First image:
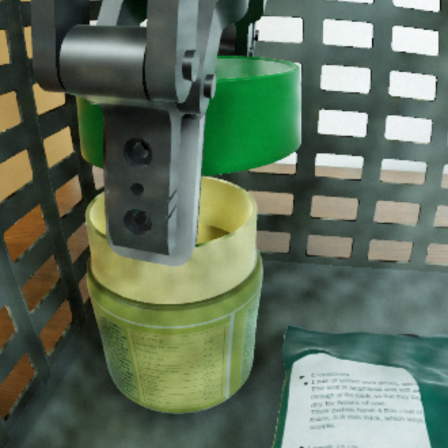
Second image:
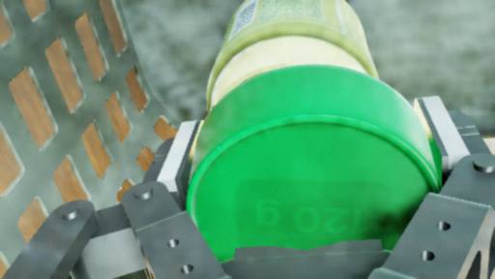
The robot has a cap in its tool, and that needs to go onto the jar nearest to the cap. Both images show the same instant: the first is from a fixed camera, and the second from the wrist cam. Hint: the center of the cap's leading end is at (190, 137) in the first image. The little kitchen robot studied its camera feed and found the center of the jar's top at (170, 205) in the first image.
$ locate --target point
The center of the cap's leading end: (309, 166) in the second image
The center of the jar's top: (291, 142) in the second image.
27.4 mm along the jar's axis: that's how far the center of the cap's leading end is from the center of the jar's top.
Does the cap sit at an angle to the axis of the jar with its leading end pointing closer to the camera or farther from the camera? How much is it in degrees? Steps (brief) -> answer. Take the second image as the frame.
If it were straight, the cap would be seen about 38° from end-on
It's seen about 39° from end-on
Its rear end leans 39 - 38 = 1° farther from the camera, so its leading end points closer to the camera
=> 1° closer

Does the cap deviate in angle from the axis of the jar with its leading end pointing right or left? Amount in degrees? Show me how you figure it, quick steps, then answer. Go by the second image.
Leading end at (309, 166)
20 mm back along its center line: (311, 214)
If it were straight, that would be at (310, 212)
The difference has a component of 0.6 px right
At about 3.79 px/mm, that's 0.6 / 3.79 = 0.2 mm
Its rear end leans asin(0.2 / 20) = 1° that way, so its leading end points left
=> 1° left

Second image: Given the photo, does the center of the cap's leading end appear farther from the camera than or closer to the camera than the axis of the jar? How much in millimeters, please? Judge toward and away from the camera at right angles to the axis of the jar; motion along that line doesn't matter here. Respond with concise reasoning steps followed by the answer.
The second image: leading end at (309, 166), jar at (291, 142)
The first image: leading end at (190, 137), jar at (170, 205)
Let g be the gap along the axis, d the offset away from the second image's camera, and s the offset to the right in the second image
s ≈ 5.7 mm
In the second image it looks 7.1 mm out along the axis: 0.57 g + 0.82 d - 0.02 s = 7.1
In the first image it looks 20.8 mm out along the axis: 0.91 g + 0.17 d - 0.39 s = 20.8
Solving: g = 27.2 mm, d = -10.1 mm
=> 10.1 mm closer
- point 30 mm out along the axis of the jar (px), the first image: (167, 123)
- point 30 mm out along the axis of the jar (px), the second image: (290, 198)
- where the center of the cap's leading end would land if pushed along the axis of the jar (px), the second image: (308, 117)
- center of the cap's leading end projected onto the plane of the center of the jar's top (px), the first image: (192, 216)
